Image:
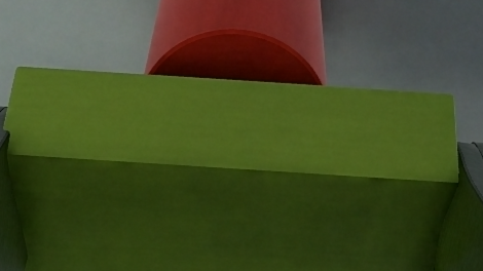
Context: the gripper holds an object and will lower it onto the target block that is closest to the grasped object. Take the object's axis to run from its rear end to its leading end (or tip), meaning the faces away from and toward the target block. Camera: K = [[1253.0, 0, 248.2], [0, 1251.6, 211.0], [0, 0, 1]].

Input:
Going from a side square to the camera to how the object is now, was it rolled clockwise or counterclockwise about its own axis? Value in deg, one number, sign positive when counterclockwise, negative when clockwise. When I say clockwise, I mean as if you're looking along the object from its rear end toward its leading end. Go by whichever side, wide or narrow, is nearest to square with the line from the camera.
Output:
+1

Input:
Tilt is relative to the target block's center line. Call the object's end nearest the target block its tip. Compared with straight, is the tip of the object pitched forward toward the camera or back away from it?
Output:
The tip is pitched forward toward the camera.

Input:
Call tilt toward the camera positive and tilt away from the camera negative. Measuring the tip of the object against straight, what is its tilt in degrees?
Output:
+23°

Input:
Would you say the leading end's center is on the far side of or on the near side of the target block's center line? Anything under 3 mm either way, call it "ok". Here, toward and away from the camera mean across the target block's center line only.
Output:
ok

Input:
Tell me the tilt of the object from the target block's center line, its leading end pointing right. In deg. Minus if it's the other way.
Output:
0
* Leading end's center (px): (232, 148)
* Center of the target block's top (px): (232, 119)
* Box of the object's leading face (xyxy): [15, 64, 454, 221]
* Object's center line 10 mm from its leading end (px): (227, 214)
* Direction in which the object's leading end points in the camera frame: [0.05, -0.81, 0.59]
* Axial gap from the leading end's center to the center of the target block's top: 7.3 mm
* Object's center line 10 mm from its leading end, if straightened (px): (229, 189)
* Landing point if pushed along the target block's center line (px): (234, 121)
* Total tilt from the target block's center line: 23°
